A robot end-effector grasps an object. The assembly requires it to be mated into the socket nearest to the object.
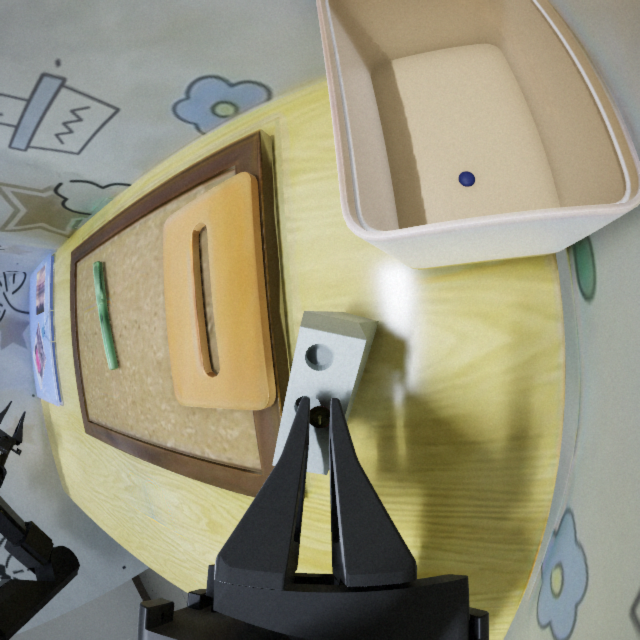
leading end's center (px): (319, 415)
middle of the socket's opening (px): (307, 407)
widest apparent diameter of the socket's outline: 27 px
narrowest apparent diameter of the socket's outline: 23 px
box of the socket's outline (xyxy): [294, 395, 321, 419]
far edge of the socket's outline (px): (307, 419)
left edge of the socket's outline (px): (294, 406)
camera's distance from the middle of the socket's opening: 14.6 cm
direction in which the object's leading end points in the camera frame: [0.00, -0.09, 1.00]
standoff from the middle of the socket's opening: 3.1 mm
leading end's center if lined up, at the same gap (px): (307, 410)
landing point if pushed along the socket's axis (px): (319, 411)

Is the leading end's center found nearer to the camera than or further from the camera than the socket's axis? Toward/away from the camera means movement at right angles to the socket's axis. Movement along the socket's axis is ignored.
further

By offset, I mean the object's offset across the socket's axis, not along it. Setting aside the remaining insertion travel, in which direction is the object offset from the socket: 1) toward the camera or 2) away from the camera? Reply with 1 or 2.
2

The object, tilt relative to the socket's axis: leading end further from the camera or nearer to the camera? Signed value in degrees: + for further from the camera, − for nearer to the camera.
8

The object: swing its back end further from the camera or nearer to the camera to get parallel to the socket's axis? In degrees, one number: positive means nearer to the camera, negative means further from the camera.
-8

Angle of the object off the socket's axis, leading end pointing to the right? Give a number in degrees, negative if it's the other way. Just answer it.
0
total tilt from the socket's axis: 8 deg
